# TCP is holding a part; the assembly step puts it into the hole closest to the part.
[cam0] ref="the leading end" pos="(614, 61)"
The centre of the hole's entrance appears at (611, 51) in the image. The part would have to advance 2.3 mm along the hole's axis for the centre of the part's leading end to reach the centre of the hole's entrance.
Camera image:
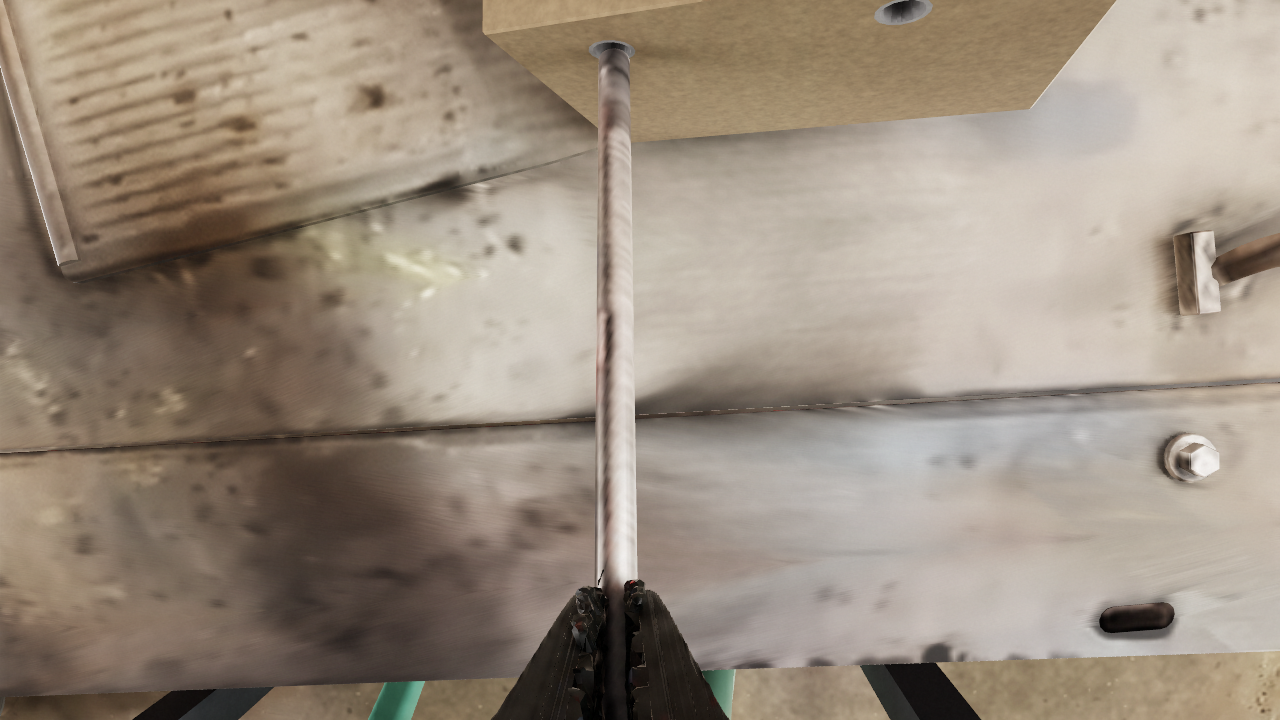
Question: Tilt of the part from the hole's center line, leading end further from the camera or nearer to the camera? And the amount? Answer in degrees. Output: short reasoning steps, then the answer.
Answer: If it were straight, the part would be seen about 67° from end-on
It's seen about 44° from end-on
Its tail end leans 67 - 44 = 23° nearer to the camera, so its leading end points further from the camera
Answer: 23° further
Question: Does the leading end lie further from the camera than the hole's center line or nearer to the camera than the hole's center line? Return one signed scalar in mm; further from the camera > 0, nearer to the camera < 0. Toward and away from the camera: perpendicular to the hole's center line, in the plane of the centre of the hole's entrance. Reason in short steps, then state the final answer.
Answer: Leading end at (614, 61), hole at (611, 51)
Gap along the axis ≈ 2.3 mm
Pushed straight in, it lands at (614, 50)
Its miss has a component of 0.9 px nearer to the camera
Scale that way ≈ 2.07 px/mm
Offset = 0.9 / 2.07 = 0.4 mm
Answer: -0.4
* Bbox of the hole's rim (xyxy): [593, 42, 630, 59]
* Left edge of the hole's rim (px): (592, 50)
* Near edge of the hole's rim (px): (612, 42)
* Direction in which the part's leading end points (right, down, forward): [-0.02, -0.93, 0.35]
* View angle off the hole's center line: 66°
